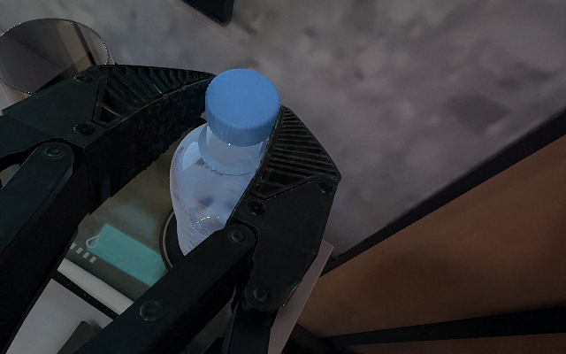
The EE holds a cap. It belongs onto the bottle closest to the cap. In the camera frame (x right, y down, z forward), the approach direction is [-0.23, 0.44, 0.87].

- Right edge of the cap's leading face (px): (276, 123)
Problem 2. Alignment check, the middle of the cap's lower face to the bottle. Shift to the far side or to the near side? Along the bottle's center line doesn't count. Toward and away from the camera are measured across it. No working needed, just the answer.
Near side
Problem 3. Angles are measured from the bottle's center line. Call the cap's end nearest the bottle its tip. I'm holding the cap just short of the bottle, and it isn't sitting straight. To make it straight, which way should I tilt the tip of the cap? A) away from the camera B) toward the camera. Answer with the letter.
B
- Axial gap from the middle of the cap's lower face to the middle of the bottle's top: 5.0 mm
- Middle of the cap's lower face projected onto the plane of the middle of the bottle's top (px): (240, 123)
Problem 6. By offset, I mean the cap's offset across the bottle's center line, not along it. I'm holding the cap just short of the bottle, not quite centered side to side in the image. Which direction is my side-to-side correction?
Leftward.
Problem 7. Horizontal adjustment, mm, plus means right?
-0.9 mm
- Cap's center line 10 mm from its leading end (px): (243, 102)
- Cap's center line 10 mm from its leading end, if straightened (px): (245, 102)
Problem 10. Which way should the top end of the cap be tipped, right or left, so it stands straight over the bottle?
It should be tipped right.
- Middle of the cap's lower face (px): (241, 116)
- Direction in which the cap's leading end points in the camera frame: [-0.16, 0.42, 0.89]
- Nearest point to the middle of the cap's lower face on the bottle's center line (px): (237, 125)
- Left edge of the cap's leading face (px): (206, 109)
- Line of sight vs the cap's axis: 35 degrees
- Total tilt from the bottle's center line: 5 degrees
